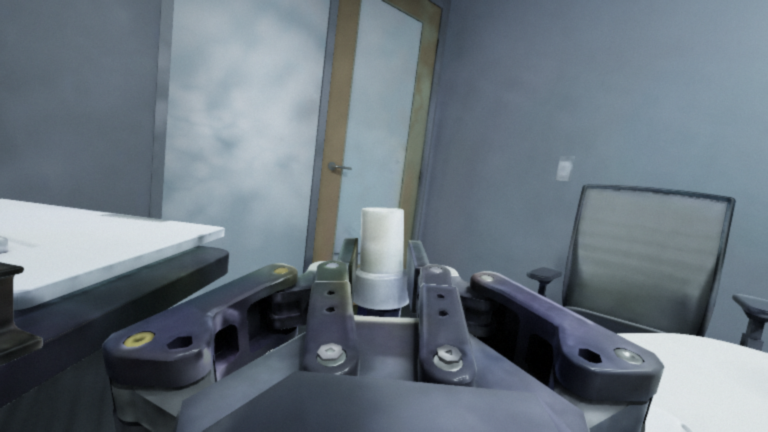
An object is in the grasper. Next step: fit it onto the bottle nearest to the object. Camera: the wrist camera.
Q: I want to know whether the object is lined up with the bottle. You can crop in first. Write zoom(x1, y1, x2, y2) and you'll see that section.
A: zoom(310, 170, 490, 350)
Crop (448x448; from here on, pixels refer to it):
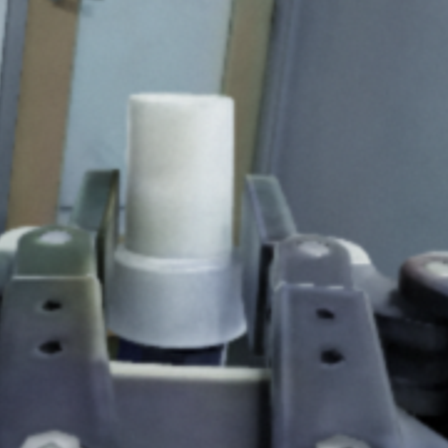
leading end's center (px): (177, 323)
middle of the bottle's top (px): (174, 334)
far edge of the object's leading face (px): (179, 302)
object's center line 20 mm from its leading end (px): (178, 228)
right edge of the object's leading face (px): (247, 326)
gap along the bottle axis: 3.9 mm
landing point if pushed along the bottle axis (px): (174, 342)
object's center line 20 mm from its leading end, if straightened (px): (189, 229)
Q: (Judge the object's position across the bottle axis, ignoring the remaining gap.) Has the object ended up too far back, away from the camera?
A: No
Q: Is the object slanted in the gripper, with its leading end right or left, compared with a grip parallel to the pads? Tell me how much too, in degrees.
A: 1 deg right
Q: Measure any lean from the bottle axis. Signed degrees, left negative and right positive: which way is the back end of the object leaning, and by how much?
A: -6°
